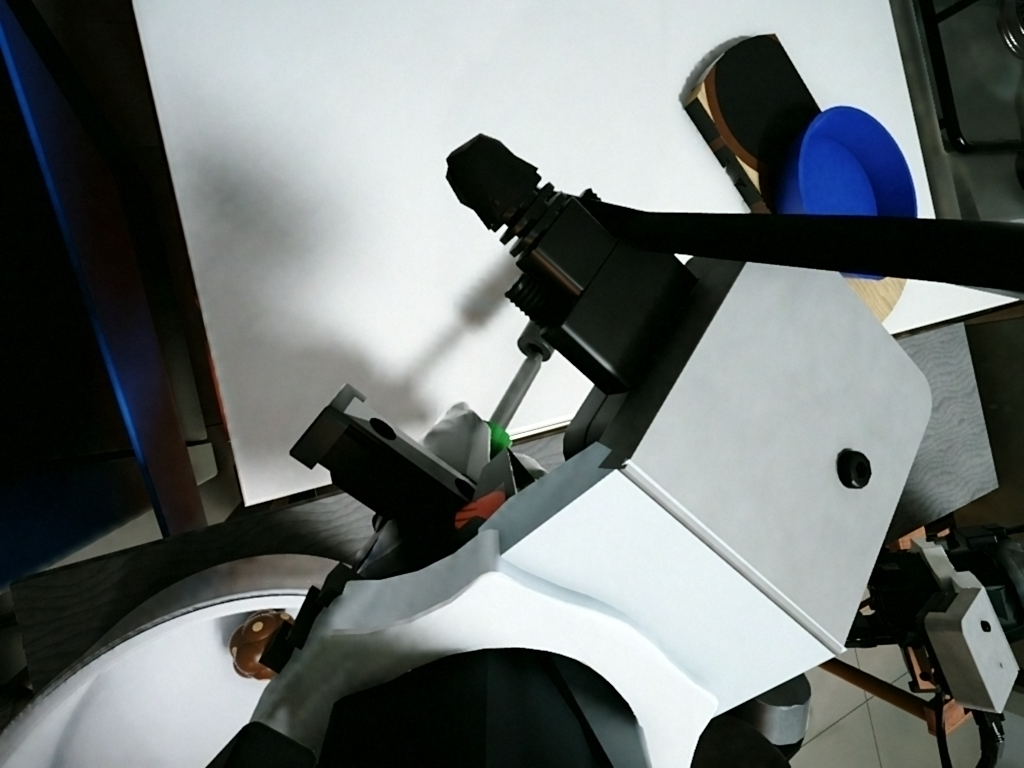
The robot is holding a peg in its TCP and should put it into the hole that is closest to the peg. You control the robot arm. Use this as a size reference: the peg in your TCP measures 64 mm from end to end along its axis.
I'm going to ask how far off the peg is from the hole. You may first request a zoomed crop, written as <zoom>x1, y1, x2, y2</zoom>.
<zoom>490, 330, 600, 440</zoom>
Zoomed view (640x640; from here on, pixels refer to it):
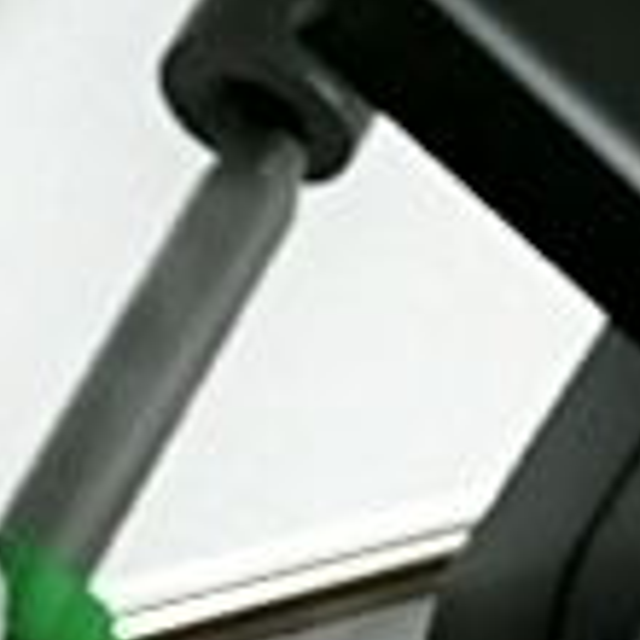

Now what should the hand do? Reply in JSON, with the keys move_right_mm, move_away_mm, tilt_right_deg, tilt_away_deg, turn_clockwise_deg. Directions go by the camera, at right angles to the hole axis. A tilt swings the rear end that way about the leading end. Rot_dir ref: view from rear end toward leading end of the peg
{"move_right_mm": -2.5, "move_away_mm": 1.8, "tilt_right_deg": 1, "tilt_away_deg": 0, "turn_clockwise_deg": 0}

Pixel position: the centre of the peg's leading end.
x=279, y=141

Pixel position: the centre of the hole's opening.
x=253, y=116

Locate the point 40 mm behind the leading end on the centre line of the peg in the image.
x=9, y=610

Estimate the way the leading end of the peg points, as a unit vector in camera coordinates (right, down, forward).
[0.45, -0.77, 0.45]

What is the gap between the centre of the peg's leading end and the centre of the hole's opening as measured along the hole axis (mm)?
2 mm

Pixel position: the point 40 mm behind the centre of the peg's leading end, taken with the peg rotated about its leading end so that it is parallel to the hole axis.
x=14, y=611

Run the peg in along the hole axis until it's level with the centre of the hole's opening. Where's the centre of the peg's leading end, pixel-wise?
x=290, y=121
